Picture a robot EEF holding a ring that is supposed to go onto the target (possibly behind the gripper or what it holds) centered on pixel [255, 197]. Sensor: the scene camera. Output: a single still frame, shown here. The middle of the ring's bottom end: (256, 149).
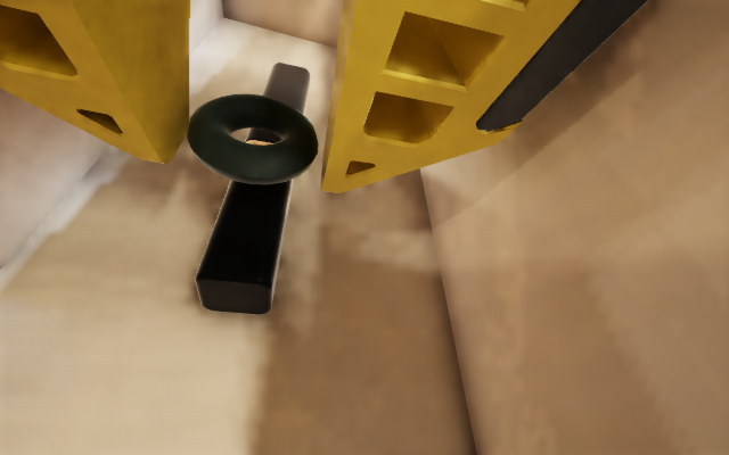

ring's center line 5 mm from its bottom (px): (256, 129)
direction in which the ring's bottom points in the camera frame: [-0.23, 0.68, 0.70]
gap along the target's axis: 0.011 m
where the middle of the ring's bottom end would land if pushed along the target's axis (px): (256, 188)
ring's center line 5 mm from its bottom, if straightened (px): (256, 129)
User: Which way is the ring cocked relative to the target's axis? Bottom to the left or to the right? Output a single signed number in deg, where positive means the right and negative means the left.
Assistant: 0
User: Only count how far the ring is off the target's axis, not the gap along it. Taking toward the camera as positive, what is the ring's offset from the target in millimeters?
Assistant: -3 mm
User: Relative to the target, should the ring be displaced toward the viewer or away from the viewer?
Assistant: Toward the viewer
